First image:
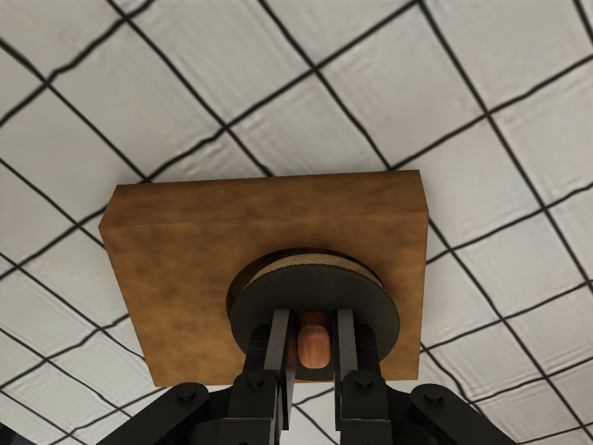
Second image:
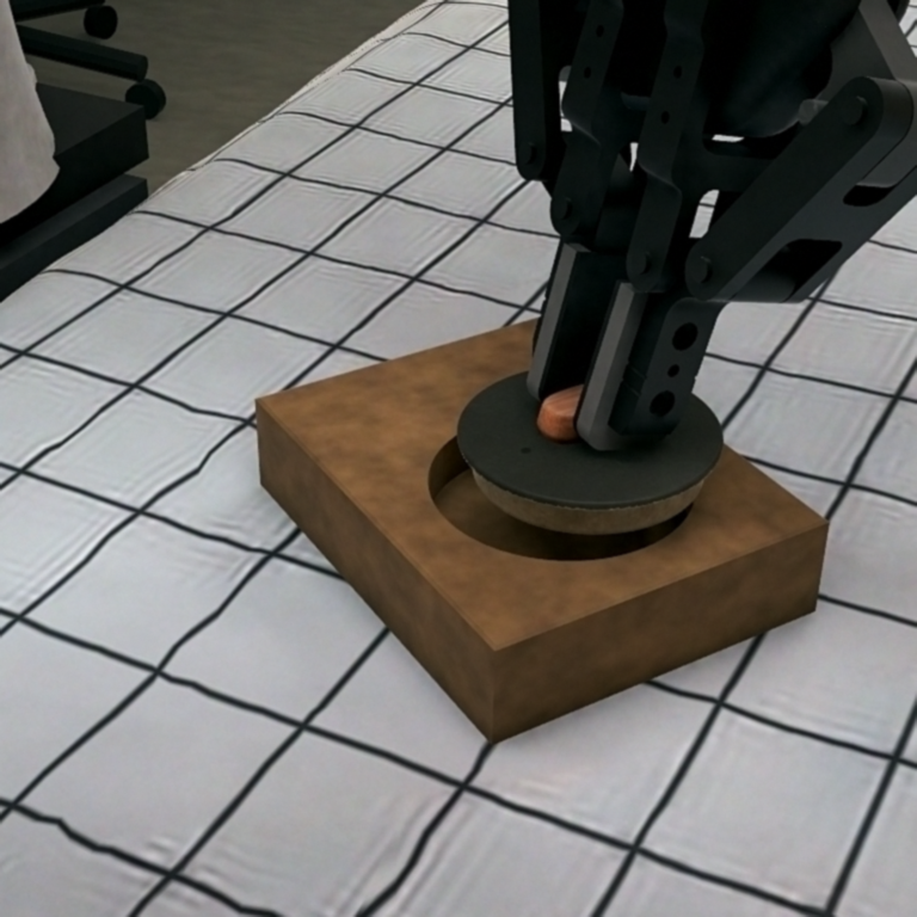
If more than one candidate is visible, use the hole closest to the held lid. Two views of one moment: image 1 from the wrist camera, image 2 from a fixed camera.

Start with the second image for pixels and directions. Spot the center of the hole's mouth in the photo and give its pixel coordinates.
(561, 480)

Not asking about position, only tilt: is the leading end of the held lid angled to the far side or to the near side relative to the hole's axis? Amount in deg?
0.8° to the near side

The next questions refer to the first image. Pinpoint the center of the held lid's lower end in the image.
(315, 306)

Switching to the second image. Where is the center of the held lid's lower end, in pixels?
(587, 470)

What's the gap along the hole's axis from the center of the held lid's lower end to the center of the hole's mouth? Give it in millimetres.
3.1 mm

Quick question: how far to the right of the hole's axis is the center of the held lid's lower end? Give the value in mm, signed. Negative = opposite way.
5.9

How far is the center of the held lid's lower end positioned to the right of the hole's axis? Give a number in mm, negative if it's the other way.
5.9

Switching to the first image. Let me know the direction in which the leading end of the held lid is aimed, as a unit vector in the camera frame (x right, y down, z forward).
[0.05, -0.62, 0.78]

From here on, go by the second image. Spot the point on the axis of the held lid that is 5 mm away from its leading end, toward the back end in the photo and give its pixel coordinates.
(588, 452)

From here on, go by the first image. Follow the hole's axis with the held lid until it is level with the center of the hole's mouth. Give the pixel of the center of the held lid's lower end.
(315, 299)

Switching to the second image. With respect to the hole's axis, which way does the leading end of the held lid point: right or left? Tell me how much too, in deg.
0.8° right

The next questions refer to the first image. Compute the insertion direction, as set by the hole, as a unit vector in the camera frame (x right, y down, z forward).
[0.03, -0.62, 0.79]

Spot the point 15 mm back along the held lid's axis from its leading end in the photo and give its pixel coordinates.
(314, 337)

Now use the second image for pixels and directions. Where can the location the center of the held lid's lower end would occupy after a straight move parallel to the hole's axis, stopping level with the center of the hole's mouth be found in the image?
(587, 481)

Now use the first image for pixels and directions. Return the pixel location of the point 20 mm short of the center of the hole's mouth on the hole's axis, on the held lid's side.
(306, 350)

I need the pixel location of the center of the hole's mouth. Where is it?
(307, 309)
